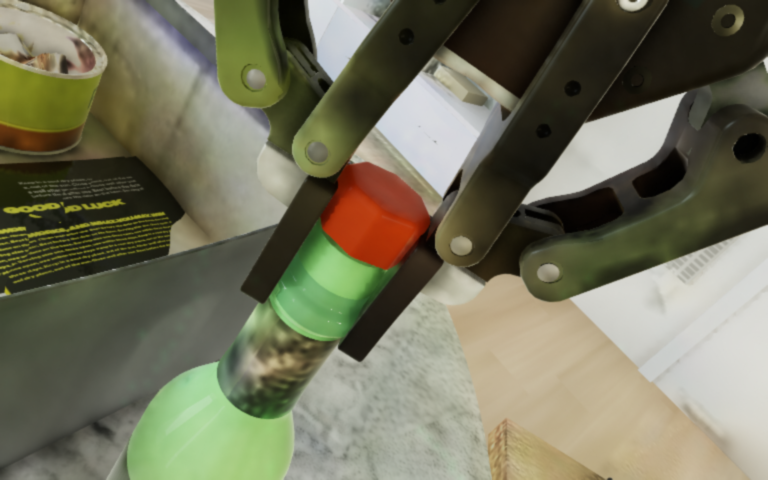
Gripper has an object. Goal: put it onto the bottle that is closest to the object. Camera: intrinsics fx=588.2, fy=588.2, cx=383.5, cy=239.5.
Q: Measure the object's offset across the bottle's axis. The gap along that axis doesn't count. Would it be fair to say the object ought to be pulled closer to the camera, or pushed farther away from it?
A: pushed
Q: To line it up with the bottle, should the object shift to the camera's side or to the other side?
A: the other side
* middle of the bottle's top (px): (357, 236)
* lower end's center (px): (361, 233)
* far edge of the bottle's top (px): (368, 220)
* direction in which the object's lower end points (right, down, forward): [-0.52, 0.72, 0.46]
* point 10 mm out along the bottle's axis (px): (377, 206)
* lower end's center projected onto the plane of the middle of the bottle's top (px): (356, 241)
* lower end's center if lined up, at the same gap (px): (362, 228)
